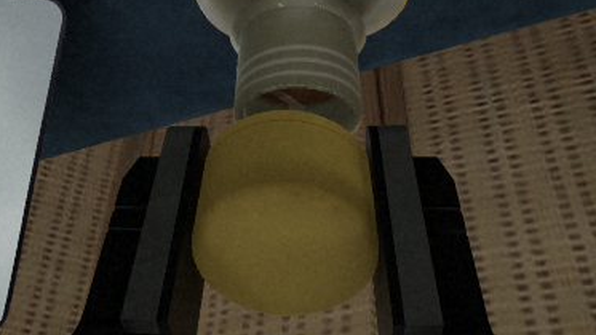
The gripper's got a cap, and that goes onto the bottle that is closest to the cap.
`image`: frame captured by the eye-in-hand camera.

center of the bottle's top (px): (297, 119)
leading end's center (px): (287, 174)
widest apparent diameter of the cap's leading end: 166 px
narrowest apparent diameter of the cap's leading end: 124 px
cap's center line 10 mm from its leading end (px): (285, 216)
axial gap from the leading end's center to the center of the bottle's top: 12.9 mm
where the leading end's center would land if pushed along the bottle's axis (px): (288, 114)
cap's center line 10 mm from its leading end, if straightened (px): (286, 227)
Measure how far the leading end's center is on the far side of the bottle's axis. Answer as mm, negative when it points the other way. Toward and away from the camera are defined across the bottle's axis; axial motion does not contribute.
-1.8
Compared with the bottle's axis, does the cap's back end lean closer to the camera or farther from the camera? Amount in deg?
19 deg closer
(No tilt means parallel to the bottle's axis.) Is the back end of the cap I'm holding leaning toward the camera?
Yes.
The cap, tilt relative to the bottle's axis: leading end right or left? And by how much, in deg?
1 deg right
